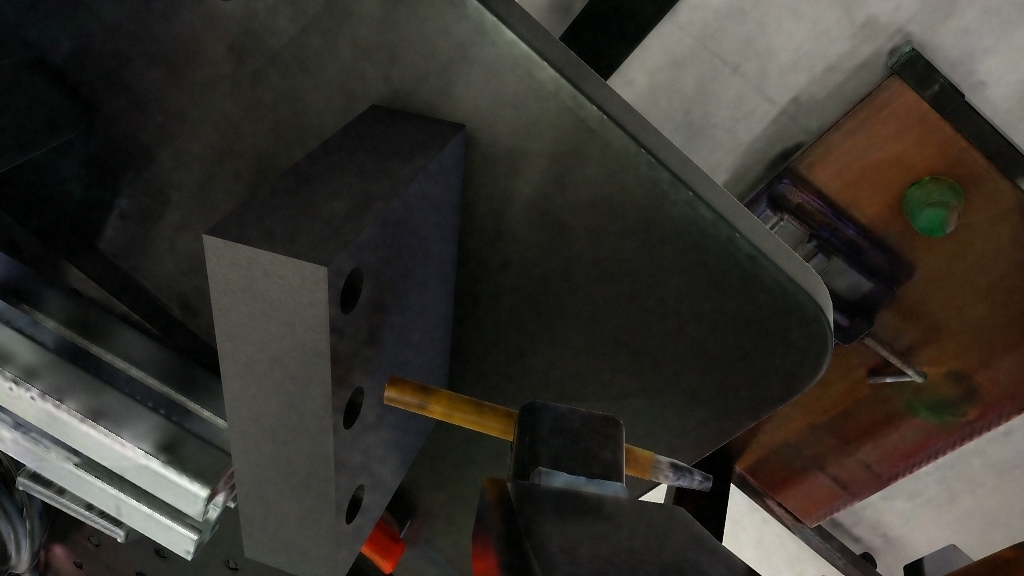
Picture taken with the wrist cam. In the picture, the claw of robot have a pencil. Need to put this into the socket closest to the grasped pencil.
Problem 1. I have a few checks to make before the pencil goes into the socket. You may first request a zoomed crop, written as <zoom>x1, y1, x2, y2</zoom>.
<zoom>290, 260, 540, 510</zoom>
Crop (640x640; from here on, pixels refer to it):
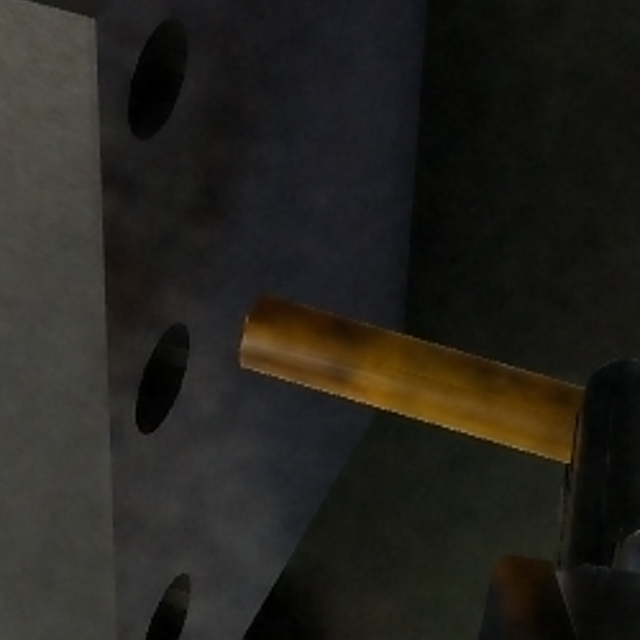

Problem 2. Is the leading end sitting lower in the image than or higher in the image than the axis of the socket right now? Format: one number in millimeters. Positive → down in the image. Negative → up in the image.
-6.1

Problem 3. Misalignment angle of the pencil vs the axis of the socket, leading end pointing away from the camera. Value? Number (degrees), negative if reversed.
-7

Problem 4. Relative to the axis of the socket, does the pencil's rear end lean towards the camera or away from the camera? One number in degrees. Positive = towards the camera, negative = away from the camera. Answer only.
-7

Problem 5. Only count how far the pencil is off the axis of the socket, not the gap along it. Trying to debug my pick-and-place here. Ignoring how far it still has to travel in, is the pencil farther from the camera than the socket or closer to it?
Closer

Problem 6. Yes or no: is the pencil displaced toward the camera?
Yes

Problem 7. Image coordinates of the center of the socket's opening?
[163, 378]

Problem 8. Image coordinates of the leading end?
[242, 327]

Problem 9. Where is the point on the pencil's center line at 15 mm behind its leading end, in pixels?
[410, 376]

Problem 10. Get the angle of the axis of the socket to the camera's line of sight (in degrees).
70

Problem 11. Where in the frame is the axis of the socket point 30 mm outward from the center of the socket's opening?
[489, 477]

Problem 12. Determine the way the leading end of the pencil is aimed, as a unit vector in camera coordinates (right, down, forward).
[-0.96, -0.27, 0.08]

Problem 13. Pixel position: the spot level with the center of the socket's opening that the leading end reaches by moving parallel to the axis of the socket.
[173, 306]
